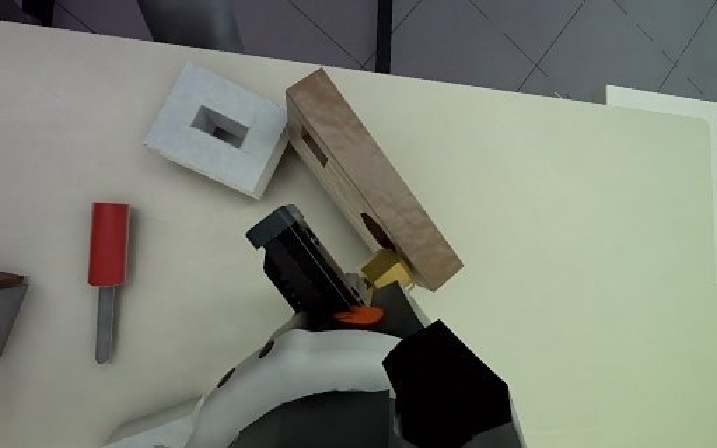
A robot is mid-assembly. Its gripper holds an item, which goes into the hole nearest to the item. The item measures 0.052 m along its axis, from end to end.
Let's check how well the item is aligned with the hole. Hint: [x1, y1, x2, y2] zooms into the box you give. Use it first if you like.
[320, 200, 490, 370]
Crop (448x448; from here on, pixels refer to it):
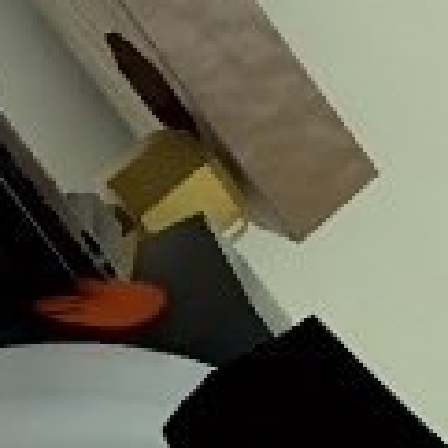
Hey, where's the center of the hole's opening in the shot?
[153, 91]
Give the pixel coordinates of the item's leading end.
[210, 171]
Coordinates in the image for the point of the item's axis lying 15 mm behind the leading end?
[154, 217]
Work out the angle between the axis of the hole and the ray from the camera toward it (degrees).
78°
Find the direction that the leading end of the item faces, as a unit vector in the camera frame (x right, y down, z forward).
[0.78, -0.60, 0.21]
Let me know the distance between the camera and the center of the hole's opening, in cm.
17.3 cm
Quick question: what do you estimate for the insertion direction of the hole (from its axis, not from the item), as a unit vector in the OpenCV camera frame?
[0.78, -0.60, 0.18]
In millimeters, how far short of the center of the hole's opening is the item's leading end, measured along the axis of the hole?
2.2 mm
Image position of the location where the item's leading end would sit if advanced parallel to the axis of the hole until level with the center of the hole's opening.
[218, 164]
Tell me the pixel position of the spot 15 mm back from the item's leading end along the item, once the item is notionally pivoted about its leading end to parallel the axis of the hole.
[154, 217]
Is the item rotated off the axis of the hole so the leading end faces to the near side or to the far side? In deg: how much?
Far side, 2°
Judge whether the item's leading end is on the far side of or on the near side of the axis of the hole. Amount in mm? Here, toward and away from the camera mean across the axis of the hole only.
Hard to tell from this view: probably between 7.0 mm to the near side and 9.0 mm to the far side. I'd look again from closer, or from another side.
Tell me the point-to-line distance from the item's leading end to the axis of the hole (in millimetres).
20.8 mm
